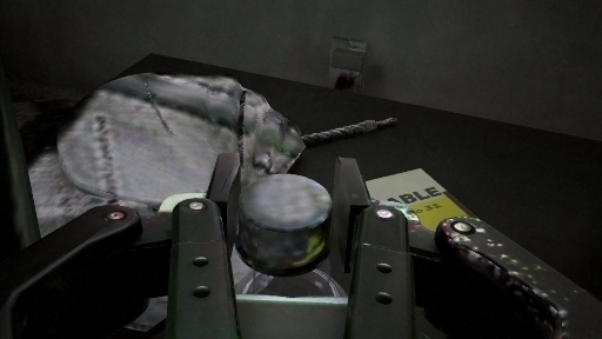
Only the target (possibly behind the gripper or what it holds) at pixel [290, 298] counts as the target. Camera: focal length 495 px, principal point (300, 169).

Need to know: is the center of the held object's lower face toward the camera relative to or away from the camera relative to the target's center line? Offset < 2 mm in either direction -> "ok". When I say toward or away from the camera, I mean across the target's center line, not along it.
away

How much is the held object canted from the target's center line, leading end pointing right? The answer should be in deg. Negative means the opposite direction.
0

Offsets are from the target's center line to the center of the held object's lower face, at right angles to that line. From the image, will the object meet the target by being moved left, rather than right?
No

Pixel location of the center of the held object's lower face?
(283, 242)

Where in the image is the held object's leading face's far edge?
(285, 211)

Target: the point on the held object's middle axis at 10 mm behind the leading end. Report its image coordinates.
(284, 219)

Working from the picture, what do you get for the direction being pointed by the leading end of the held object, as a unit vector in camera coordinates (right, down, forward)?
[-0.06, 0.82, 0.56]

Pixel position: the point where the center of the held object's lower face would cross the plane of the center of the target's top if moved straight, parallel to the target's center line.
(280, 284)

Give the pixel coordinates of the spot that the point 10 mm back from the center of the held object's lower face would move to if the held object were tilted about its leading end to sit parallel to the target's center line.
(284, 219)
